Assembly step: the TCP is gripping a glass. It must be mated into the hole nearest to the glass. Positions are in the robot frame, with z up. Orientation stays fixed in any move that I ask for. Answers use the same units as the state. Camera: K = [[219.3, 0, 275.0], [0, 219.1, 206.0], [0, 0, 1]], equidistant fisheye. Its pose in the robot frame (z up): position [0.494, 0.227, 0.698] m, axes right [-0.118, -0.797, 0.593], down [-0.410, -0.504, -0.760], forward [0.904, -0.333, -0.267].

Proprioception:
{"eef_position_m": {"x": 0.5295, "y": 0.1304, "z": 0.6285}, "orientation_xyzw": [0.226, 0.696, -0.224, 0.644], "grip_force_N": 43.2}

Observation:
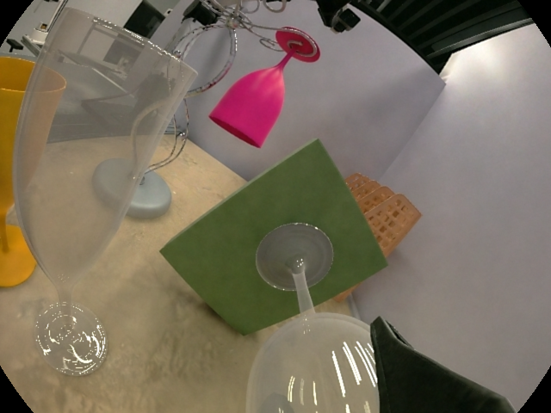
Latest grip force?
43.2 N
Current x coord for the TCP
0.5295 m
